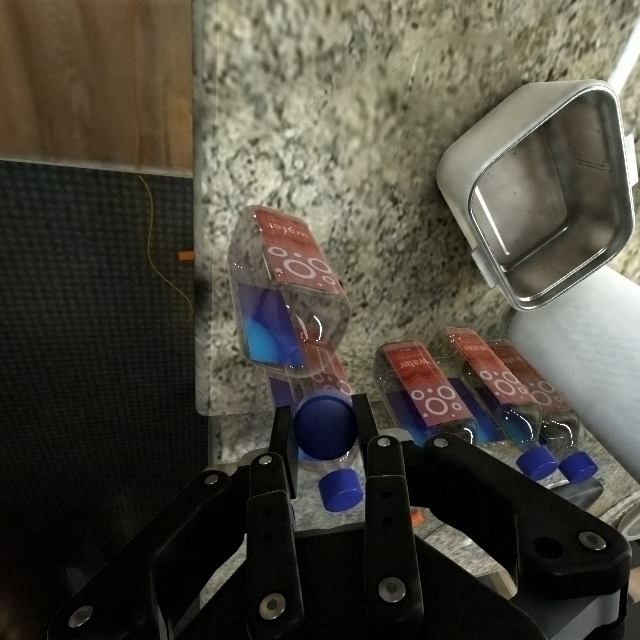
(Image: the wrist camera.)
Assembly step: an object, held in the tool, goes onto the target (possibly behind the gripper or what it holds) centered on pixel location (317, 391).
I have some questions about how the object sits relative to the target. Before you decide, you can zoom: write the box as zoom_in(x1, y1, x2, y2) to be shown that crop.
zoom_in(270, 340, 390, 460)
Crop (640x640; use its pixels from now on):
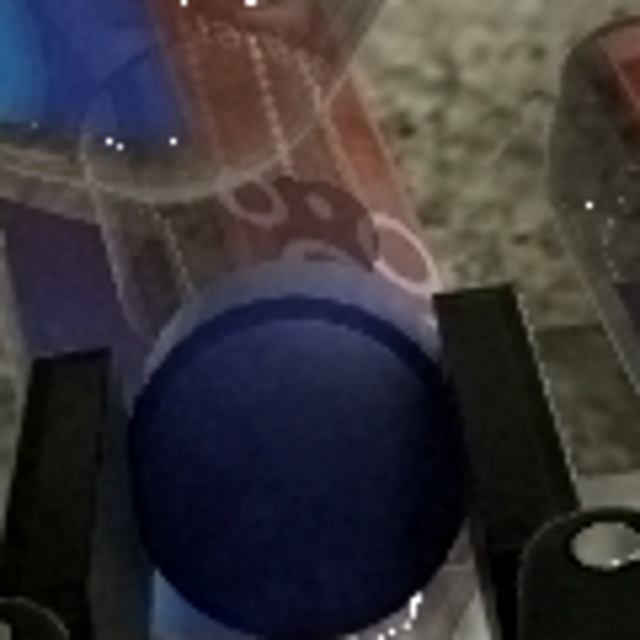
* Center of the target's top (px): (252,273)
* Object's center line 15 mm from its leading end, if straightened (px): (346,559)
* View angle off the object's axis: 14.5°
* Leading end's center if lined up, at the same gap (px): (292,388)
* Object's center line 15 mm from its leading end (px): (297,468)
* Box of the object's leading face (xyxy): [135, 258, 465, 588]

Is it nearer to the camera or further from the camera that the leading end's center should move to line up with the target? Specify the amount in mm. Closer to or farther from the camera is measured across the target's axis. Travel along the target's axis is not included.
Nearer, 5.4 mm

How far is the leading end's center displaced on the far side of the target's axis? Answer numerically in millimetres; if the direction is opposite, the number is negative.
5.4

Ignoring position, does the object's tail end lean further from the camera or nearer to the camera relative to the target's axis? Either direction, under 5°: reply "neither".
Nearer

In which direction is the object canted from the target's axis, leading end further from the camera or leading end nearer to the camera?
Further
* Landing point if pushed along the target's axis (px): (260,308)
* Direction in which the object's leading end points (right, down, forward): [0.03, 0.00, 1.00]
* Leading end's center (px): (299,423)

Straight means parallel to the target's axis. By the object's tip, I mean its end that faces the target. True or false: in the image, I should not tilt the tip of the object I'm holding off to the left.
False

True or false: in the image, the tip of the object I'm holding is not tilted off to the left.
True
